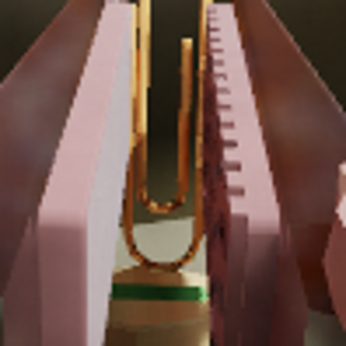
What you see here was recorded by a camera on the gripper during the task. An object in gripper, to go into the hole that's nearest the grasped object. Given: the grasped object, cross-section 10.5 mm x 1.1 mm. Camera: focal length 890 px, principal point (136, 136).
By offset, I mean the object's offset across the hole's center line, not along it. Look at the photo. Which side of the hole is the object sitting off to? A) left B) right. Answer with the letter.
B
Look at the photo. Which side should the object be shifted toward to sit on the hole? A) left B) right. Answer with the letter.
A
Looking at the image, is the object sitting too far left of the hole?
No
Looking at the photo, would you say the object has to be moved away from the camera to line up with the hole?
No
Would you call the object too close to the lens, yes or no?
No
